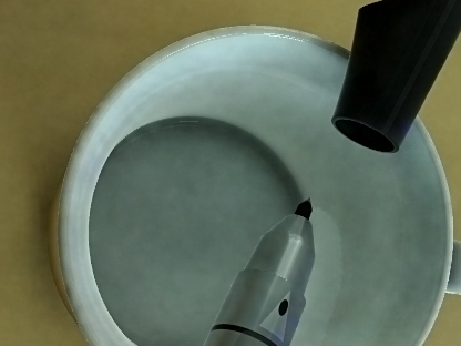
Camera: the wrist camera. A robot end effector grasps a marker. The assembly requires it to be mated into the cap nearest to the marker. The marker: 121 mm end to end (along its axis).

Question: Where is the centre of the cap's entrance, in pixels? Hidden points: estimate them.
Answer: [364, 135]
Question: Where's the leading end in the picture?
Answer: [309, 197]
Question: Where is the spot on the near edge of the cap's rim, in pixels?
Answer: [369, 126]
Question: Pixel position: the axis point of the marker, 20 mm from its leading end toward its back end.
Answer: [277, 274]
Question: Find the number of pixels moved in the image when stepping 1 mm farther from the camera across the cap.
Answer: 1.4
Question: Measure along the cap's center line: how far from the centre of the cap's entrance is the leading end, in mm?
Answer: 18 mm
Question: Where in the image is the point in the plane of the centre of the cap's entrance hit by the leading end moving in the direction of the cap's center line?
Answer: [347, 121]
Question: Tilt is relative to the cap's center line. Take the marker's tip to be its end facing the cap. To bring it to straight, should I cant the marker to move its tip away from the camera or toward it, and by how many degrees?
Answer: Tip toward the camera, 22°
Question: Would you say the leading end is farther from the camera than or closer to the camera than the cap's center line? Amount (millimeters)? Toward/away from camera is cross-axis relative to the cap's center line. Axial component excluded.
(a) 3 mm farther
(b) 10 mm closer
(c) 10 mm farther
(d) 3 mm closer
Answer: d
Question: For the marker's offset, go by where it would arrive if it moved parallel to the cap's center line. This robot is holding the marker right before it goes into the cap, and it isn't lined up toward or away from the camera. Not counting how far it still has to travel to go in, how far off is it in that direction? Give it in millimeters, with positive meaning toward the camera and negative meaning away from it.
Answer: +3 mm
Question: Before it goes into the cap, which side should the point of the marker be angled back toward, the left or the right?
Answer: It should be angled back toward the right.
